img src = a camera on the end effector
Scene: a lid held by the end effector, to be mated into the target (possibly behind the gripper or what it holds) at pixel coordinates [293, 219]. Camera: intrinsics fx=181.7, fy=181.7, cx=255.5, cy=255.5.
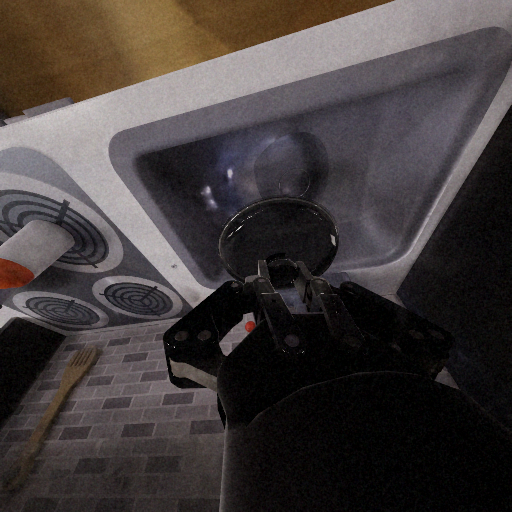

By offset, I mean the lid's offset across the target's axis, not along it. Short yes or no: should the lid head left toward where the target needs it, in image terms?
No

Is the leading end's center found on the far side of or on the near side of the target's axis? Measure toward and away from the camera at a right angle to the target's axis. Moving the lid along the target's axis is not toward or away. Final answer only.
Far side
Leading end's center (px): (277,248)
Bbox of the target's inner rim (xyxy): [127, 61, 489, 284]
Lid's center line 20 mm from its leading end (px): (279,263)
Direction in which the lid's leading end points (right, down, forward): [-0.03, -0.71, 0.70]
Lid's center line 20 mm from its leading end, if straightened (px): (279,263)
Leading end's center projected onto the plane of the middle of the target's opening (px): (276,243)
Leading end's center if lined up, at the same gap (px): (295,224)
